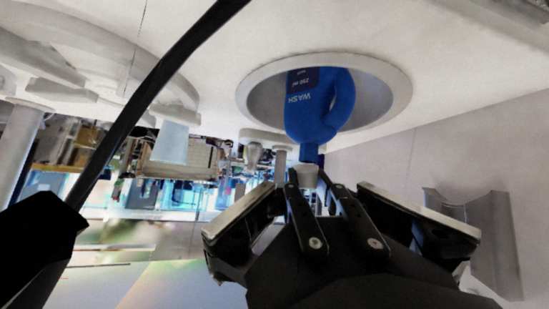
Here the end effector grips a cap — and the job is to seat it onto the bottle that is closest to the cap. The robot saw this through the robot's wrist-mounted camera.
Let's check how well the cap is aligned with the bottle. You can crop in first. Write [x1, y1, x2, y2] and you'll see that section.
[270, 120, 370, 220]
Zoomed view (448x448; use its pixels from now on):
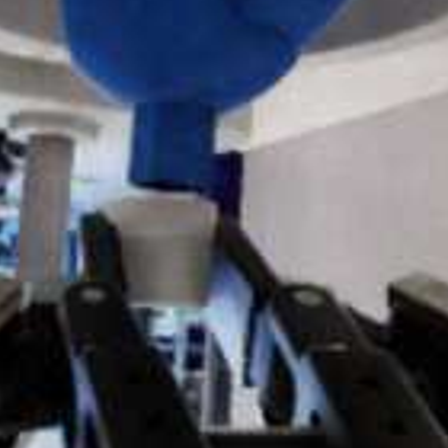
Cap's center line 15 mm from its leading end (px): (159, 270)
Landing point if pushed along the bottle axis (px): (160, 185)
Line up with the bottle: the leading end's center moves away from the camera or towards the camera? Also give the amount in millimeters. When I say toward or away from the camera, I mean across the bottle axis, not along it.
Unclear from this view: probably between 15.0 mm towards and 6.0 mm away. A closer look or another angle would help.
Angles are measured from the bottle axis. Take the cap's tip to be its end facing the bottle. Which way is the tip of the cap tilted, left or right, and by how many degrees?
Left, 4 degrees
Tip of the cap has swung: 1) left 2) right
1
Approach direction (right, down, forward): [0.10, -0.98, 0.18]
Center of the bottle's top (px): (169, 187)
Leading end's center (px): (159, 204)
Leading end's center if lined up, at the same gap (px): (168, 206)
